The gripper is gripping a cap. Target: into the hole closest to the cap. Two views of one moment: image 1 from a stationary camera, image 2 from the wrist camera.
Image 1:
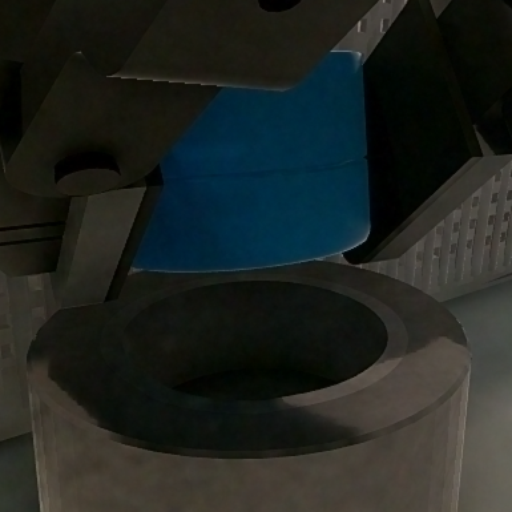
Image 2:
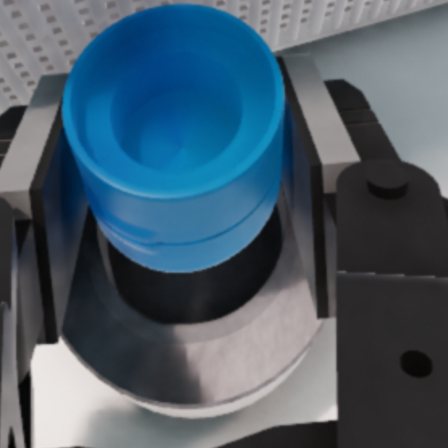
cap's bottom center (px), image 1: x=247, y=249
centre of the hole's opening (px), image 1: x=258, y=332
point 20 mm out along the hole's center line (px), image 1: x=258, y=186
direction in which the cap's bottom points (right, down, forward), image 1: [0.06, 0.98, 0.17]
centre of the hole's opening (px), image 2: x=190, y=212
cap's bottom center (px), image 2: x=186, y=174
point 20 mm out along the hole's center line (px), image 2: x=185, y=178
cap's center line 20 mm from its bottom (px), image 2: x=176, y=106
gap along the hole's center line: 10.5 mm
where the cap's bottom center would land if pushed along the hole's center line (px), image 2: x=189, y=191
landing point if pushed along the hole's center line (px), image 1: x=248, y=321

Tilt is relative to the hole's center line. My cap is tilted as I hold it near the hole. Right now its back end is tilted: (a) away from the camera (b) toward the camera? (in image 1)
a

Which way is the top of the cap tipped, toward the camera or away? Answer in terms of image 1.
away

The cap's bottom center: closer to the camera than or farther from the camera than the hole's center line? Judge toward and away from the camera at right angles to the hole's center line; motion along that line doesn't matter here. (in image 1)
farther

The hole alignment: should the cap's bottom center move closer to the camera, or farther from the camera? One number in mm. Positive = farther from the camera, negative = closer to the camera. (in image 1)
-3.2

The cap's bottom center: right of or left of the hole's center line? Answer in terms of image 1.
left

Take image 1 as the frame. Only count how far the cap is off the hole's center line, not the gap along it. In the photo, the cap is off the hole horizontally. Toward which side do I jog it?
The right side
